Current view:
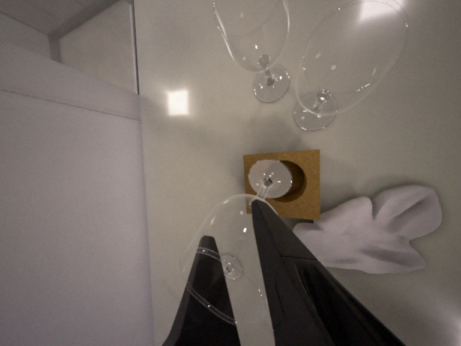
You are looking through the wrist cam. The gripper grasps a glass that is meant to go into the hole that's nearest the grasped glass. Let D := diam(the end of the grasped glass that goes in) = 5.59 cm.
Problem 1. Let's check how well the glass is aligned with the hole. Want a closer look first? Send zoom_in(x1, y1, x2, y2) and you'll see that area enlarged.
zoom_in(160, 130, 370, 340)
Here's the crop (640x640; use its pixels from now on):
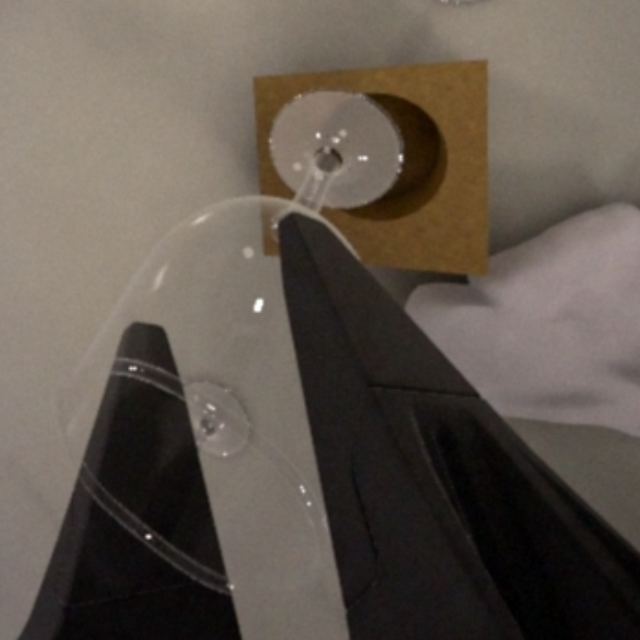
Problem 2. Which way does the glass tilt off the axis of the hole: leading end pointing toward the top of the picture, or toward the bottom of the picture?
up
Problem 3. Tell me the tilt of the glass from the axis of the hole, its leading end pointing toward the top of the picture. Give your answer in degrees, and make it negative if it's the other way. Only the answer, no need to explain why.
15
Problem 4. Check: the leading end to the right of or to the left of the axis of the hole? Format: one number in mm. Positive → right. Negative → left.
-16.5
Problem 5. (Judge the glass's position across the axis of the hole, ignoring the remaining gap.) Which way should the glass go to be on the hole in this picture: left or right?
right
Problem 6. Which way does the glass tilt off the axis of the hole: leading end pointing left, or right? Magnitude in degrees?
2° right
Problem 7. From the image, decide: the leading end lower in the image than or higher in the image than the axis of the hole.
higher
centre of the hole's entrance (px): [374, 158]
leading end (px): [332, 149]
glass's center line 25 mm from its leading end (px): [320, 175]
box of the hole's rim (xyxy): [308, 92, 447, 220]
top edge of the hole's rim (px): [377, 92]
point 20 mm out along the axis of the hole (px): [371, 167]
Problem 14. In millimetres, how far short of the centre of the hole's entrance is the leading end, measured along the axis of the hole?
Can't tell exactly from nearly end-on: about 0 to 14 mm. A look from the side would help.
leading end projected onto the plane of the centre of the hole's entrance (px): [336, 145]
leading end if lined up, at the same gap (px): [373, 162]
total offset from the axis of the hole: 17.1 mm
